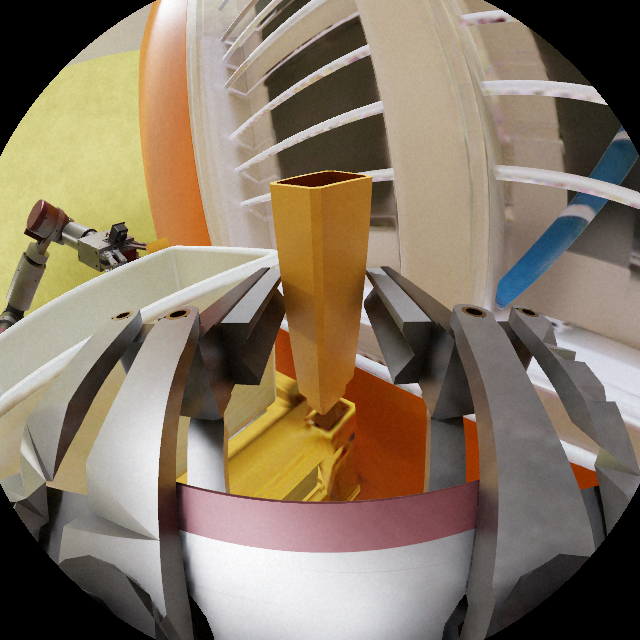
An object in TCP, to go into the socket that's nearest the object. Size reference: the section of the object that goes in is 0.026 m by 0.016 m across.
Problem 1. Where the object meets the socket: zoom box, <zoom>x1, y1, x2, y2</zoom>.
<zoom>240, 260, 430, 450</zoom>
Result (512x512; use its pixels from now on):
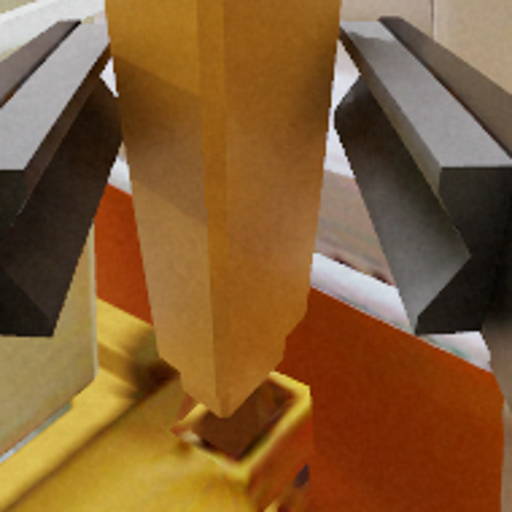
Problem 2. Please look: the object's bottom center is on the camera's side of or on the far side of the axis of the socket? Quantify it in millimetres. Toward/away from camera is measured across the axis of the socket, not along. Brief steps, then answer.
Bottom at [233, 370], socket at [240, 411]
Gap along the axis ≈ 16.3 mm
Pushed straight in, it lands at [240, 410]
Its miss has a component of 1.0 px away from the camera
Scale that way ≈ 2.59 px/mm
Offset = 1.0 / 2.59 = 0.4 mm
Answer: far side, 0.4 mm
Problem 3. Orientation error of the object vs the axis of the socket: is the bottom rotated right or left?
left
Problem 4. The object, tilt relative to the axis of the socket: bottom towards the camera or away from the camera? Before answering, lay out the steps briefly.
If it were straight, the object would be seen about 46° from end-on
It's seen about 30° from end-on
Its top leans 46 - 30 = 16° towards the camera, so its bottom points away from the camera
Answer: away
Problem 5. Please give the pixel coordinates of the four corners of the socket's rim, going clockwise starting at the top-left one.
[185, 429], [246, 371], [293, 393], [233, 456]
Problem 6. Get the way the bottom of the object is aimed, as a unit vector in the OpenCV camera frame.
[0.02, 0.74, 0.67]
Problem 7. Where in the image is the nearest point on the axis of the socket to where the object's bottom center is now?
[233, 371]
